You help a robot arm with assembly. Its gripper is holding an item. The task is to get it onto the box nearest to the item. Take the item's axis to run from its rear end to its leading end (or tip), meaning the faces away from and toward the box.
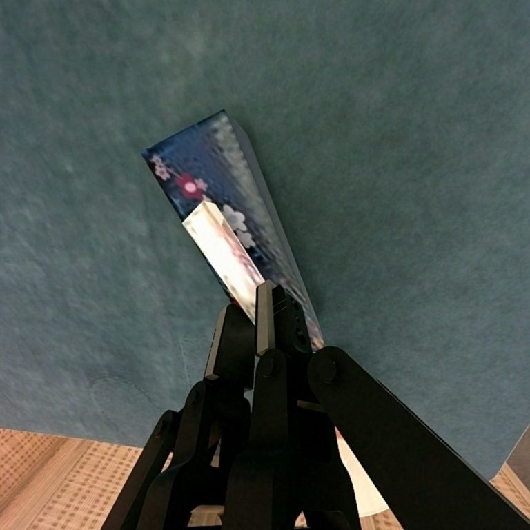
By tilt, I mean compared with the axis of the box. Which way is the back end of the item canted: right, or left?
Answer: It's canted left.

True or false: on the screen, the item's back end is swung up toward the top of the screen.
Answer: True

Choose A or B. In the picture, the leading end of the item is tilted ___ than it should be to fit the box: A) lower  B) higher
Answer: A

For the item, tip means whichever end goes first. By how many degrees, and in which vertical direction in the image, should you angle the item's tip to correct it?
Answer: 5° up
